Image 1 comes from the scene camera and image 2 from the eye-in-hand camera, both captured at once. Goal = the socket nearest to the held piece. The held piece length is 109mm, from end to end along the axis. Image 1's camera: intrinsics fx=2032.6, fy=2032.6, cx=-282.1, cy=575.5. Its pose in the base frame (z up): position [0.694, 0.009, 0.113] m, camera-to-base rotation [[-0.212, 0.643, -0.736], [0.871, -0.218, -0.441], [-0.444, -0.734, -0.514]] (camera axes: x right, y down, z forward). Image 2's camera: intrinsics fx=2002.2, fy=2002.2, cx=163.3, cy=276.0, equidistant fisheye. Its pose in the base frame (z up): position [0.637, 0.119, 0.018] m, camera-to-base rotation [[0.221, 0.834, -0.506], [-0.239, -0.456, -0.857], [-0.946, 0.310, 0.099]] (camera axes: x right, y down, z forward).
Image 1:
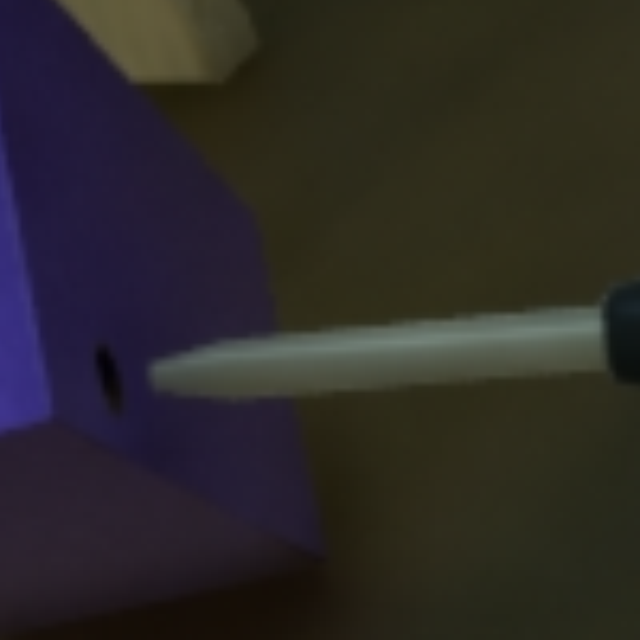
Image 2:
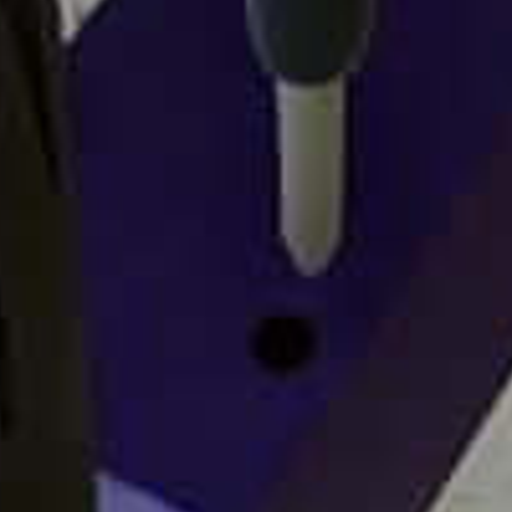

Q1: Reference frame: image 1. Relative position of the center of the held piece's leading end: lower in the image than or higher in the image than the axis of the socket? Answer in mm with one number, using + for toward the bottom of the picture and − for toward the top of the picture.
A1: 0.7

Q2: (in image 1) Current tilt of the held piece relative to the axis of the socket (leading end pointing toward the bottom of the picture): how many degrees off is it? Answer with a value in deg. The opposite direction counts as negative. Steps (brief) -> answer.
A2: Leading end at [153, 376]
30 mm back along its center line: [545, 342]
If it were straight, that would be at [534, 273]
The difference has a component of 69.1 px toward the bottom of the picture
At about 13.12 px/mm, that's 69.1 / 13.12 = 5.3 mm
Its rear end leans asin(5.3 / 30) = 10° that way, so its leading end points toward the top of the picture
Answer: -10

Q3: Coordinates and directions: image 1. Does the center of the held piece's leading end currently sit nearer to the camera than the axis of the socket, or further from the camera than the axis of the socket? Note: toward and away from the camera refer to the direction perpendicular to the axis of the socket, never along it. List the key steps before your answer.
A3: Image 1: leading end at [153, 376], socket at [110, 379]
Image 2: leading end at [311, 262], socket at [283, 342]
Let g be the gap along the axis, d the offset away from image 1's camera, and s the offset downward in image 1
s ≈ 0.7 mm
In image 1 it looks 3.4 mm out along the axis: 0.97 g + 0.25 d = 3.4
In image 2 it looks 5.0 mm across the axis (right is positive): 0.63 d + 0.78 s = 5.0
Solving: g = 1.7 mm, d = 7.1 mm
Answer: Further
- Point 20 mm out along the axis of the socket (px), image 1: [363, 310]
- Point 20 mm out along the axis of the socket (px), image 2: [234, 230]
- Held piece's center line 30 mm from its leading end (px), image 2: [310, 78]
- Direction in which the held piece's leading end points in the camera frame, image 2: [0.07, 0.44, 0.90]
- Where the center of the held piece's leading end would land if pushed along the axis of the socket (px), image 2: [315, 271]
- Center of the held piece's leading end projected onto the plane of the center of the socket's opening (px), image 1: [133, 382]

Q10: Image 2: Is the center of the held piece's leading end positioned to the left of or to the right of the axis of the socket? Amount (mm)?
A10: Right, 4.8 mm

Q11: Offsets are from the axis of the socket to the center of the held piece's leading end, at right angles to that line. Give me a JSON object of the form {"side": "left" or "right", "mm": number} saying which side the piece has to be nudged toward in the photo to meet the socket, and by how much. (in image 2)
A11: {"side": "left", "mm": 4.8}
